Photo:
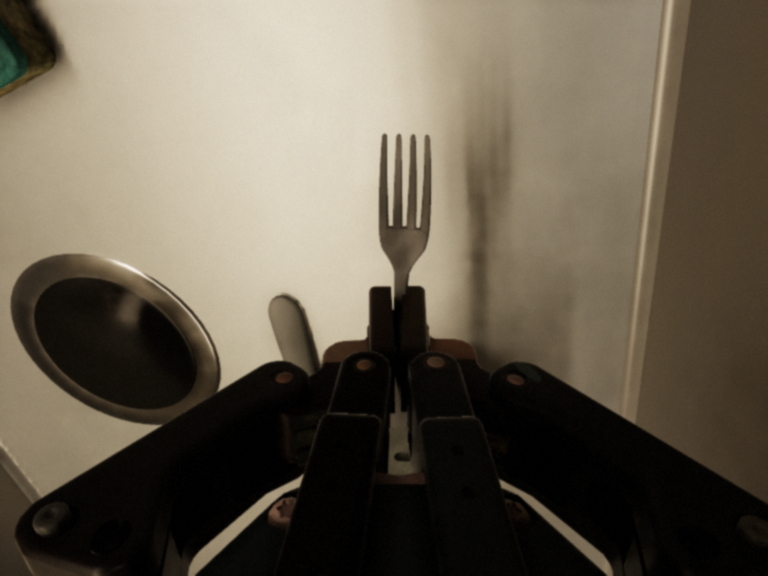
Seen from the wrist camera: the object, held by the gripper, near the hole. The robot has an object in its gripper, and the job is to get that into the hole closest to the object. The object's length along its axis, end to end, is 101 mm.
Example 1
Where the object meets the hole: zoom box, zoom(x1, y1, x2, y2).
zoom(350, 380, 460, 490)
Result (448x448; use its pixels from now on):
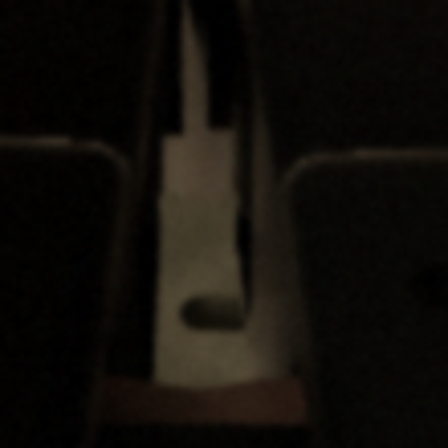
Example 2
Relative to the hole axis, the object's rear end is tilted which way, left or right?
right
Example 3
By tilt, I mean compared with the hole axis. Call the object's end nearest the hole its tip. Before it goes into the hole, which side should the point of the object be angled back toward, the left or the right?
It should be angled back toward the right.
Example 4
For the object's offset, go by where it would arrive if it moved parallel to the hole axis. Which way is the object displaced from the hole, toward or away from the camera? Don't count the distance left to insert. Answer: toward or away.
away
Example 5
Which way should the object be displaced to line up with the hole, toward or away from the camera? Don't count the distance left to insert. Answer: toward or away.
toward
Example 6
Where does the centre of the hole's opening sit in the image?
(223, 313)
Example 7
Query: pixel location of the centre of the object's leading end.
(198, 192)
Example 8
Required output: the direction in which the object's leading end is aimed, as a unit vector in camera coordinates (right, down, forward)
[0.00, 0.89, 0.46]
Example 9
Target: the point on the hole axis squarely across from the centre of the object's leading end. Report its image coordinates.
(204, 216)
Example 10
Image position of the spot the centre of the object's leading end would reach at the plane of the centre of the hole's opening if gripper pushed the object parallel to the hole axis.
(217, 288)
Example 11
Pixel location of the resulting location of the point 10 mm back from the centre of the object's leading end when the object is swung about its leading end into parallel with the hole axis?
(181, 107)
